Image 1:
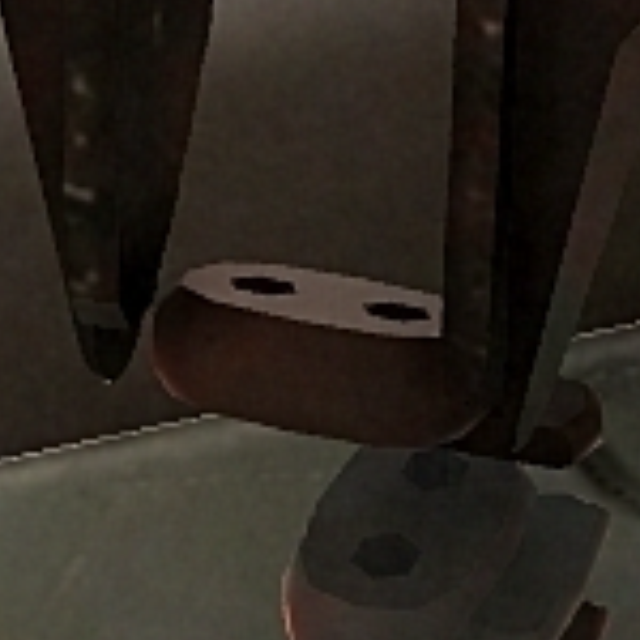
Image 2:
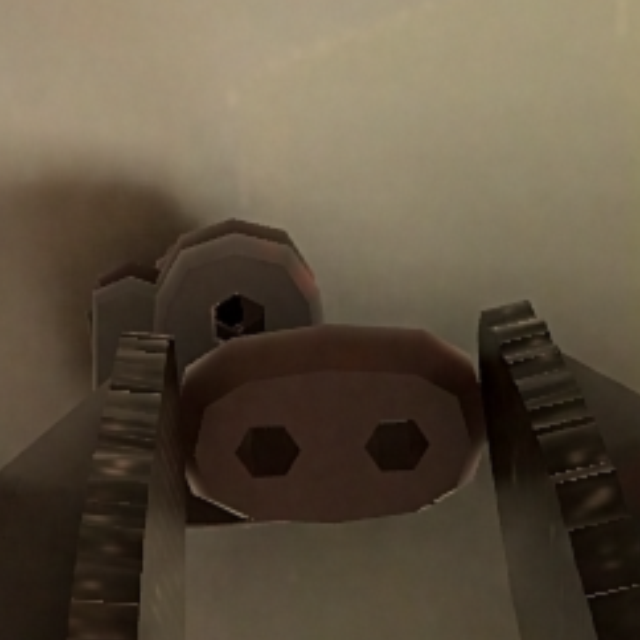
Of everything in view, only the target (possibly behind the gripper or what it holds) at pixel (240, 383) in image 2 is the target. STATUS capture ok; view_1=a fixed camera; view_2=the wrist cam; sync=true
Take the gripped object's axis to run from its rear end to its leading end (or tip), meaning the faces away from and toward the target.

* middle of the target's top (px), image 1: (411, 511)
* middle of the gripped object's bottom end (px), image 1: (318, 407)
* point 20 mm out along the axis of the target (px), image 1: (400, 259)
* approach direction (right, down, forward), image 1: [0.01, 0.77, 0.64]
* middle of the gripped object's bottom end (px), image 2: (328, 401)
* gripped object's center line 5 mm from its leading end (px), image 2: (331, 433)
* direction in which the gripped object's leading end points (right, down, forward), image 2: [-0.02, -0.56, 0.83]
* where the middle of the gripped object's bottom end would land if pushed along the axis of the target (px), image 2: (326, 396)
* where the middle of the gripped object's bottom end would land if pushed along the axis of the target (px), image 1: (323, 479)

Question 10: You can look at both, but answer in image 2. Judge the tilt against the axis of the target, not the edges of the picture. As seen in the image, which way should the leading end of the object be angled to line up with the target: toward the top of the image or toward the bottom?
bottom

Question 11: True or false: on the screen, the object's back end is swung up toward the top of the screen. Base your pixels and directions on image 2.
False

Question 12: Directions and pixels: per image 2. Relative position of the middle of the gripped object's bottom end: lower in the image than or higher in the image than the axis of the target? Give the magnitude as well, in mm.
lower, 0.9 mm

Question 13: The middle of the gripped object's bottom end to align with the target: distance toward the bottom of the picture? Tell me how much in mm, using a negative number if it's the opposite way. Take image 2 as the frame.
-0.9

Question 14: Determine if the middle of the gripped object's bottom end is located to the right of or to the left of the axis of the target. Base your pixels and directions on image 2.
right
